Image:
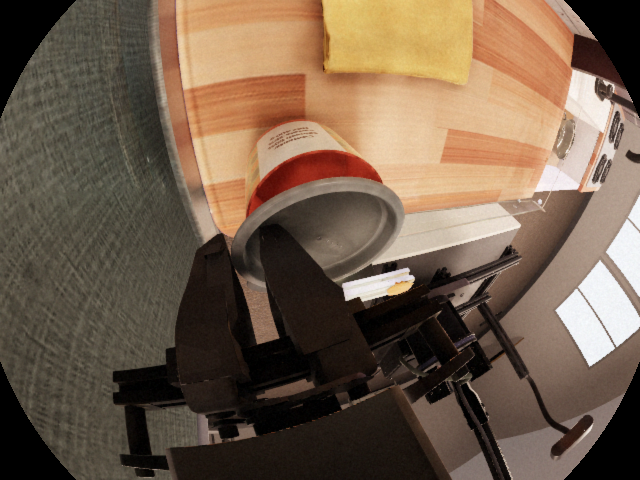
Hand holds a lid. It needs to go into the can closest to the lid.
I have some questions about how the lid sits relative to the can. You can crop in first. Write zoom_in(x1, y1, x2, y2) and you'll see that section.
zoom_in(180, 100, 440, 360)
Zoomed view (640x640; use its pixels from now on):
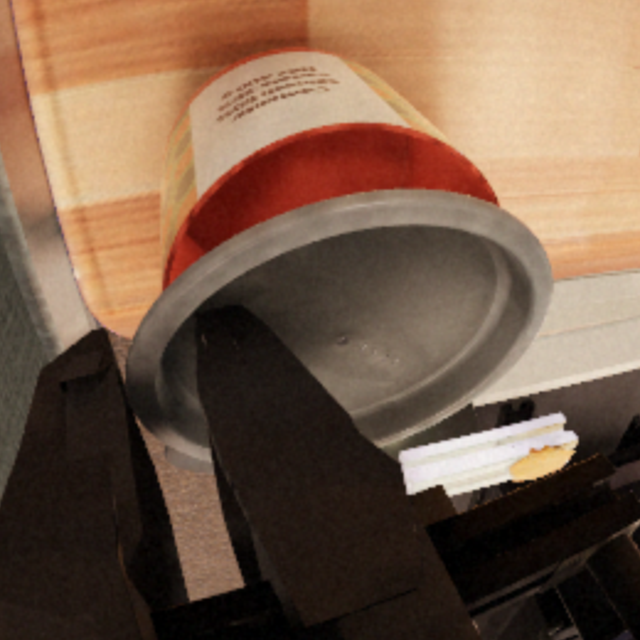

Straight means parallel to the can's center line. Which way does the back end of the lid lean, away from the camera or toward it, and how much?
Away from the camera, 13 degrees.

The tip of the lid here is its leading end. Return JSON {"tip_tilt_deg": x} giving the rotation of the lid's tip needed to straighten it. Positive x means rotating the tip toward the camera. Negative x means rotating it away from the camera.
{"tip_tilt_deg": -13}

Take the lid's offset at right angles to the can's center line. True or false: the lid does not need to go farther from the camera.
False

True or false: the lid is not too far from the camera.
True

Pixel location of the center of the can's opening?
[345, 294]

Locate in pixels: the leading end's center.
[340, 334]

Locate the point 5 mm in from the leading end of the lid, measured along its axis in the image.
[349, 361]

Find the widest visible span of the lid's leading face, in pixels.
357

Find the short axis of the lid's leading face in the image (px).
207

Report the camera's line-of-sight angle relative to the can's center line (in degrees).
40

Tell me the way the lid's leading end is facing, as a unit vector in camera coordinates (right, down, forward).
[-0.27, -0.80, 0.54]

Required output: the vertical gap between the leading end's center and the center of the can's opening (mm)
12.9

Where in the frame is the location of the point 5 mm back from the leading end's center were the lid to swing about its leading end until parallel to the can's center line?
[349, 356]

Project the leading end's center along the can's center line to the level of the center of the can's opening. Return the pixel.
[321, 286]

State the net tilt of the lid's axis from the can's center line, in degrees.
13
